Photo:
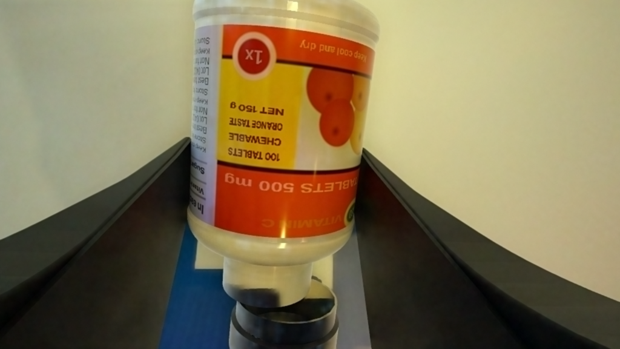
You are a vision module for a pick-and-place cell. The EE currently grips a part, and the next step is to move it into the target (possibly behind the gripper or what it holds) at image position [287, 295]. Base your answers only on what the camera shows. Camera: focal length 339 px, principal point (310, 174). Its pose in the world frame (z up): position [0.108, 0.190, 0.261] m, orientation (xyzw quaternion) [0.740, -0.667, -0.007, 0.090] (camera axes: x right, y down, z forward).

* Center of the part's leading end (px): (267, 281)
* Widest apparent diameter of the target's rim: 95 px
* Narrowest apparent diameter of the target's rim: 47 px
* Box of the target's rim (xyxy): [239, 274, 334, 322]
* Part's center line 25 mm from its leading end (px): (272, 217)
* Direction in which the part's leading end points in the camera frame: [-0.10, 0.97, 0.21]
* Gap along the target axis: 4 mm
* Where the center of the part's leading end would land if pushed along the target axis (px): (266, 291)

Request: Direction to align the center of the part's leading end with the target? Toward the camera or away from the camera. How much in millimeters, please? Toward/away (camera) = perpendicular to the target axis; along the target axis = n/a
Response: 2 mm toward

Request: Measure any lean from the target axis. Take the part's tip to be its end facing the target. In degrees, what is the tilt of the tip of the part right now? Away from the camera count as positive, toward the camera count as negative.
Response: +5°

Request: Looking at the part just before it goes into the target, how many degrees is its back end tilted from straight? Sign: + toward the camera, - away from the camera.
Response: +5°

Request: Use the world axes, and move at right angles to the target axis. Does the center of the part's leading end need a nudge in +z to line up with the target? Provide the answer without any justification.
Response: Yes

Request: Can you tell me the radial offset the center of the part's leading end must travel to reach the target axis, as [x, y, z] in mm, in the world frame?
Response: [0.0, -7.9, 2.2]

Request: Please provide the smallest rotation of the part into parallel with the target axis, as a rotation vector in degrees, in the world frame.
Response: [0, 5, -1]

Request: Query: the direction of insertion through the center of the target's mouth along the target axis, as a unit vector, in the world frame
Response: [-1.00, 0.00, 0.00]

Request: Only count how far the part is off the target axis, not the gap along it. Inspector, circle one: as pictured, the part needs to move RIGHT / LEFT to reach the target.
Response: Right

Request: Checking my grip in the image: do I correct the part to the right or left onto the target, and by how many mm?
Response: Right, 8 mm
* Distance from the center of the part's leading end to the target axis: 8 mm
